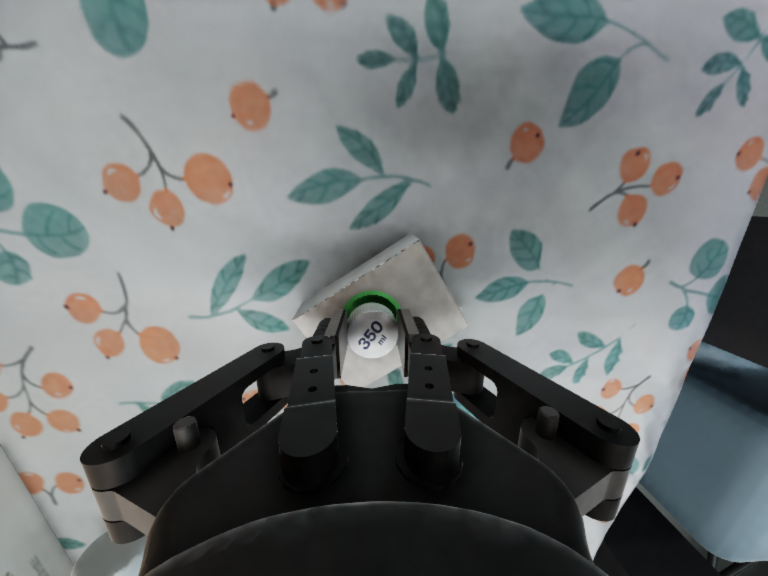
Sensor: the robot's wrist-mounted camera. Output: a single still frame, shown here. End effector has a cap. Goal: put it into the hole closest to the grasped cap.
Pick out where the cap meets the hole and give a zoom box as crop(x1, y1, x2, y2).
crop(320, 260, 430, 370)
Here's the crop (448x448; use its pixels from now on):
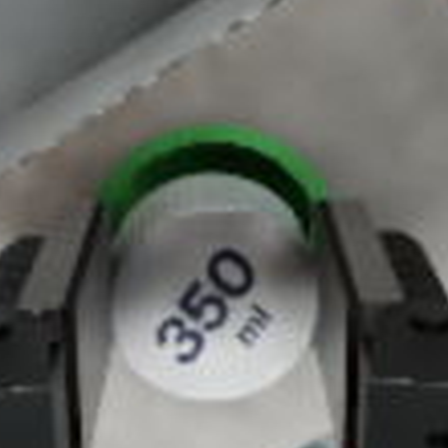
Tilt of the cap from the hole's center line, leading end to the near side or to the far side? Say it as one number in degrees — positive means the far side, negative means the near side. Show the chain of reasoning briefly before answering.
If it were straight, the cap would be seen about 26° from end-on
It's seen about 24° from end-on
Its rear end leans 26 - 24 = 2° to the near side, so its leading end points to the far side
Final answer: 2
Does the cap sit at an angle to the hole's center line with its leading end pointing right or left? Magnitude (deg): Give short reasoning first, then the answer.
Leading end at [210, 266]
10 mm back along its center line: [213, 295]
If it were straight, that would be at [212, 297]
The difference has a component of 1.1 px right
At about 7.11 px/mm, that's 1.1 / 7.11 = 0.2 mm
Its rear end leans asin(0.2 / 10) = 1° that way, so its leading end points left
Final answer: left, 1 degree
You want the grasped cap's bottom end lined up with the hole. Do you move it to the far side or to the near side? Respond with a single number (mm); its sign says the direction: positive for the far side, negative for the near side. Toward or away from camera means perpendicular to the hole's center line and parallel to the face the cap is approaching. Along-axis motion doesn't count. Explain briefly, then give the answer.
Leading end at [210, 266], hole at [211, 244]
Gap along the axis ≈ 2.3 mm
Pushed straight in, it lands at [209, 259]
Its miss has a component of 15.1 px to the far side
Scale that way ≈ 6.03 px/mm
Offset = 15.1 / 6.03 = 2.5 mm
Final answer: -2.5
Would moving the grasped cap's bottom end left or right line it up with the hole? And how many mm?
right, 0.6 mm
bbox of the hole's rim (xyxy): [102, 142, 319, 340]
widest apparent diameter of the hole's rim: 216 px
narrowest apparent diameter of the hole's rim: 196 px
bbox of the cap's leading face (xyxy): [110, 172, 307, 355]
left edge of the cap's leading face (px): [110, 276]
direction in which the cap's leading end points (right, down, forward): [-0.09, -0.27, 0.96]
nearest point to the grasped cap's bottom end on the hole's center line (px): [212, 250]
